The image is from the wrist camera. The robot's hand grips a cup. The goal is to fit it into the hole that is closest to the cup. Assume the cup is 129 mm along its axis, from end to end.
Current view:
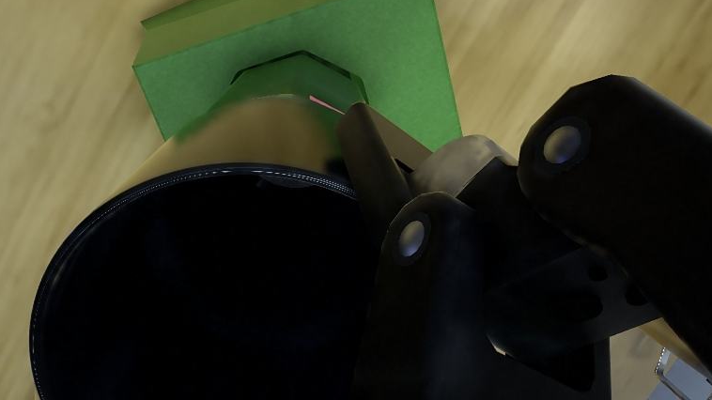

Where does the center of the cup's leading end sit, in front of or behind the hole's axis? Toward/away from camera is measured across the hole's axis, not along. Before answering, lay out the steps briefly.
Leading end at [295, 129], hole at [294, 132]
Gap along the axis ≈ 5.2 mm
Pushed straight in, it lands at [293, 123]
Its miss has a component of 8.6 px toward the viewer
Scale that way ≈ 2.47 px/mm
Offset = 8.6 / 2.47 = 3.5 mm
So: In front
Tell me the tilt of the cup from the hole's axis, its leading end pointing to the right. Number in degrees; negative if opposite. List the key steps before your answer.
Leading end at [295, 129]
50 mm back along its center line: [285, 185]
If it were straight, that would be at [315, 195]
The difference has a component of 25.5 px to the left
At about 3.47 px/mm, that's 25.5 / 3.47 = 7.3 mm
Its back end leans asin(7.3 / 50) = 8° that way, so its leading end points to the right
So: 8
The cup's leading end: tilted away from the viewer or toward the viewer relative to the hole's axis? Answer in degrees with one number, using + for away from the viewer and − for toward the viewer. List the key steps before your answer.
Leading end at [295, 129]
50 mm back along its center line: [285, 185]
If it were straight, that would be at [315, 195]
The difference has a component of 16.8 px toward the viewer
At about 3.04 px/mm, that's 16.8 / 3.04 = 5.5 mm
Its back end leans asin(5.5 / 50) = 6° that way, so its leading end points away from the viewer
So: 6
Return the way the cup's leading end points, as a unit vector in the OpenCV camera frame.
[0.05, -0.32, 0.94]
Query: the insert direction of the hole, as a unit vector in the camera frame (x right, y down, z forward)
[-0.12, -0.38, 0.92]
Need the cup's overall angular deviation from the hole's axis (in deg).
11 deg
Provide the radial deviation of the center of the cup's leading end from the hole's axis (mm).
3.6 mm
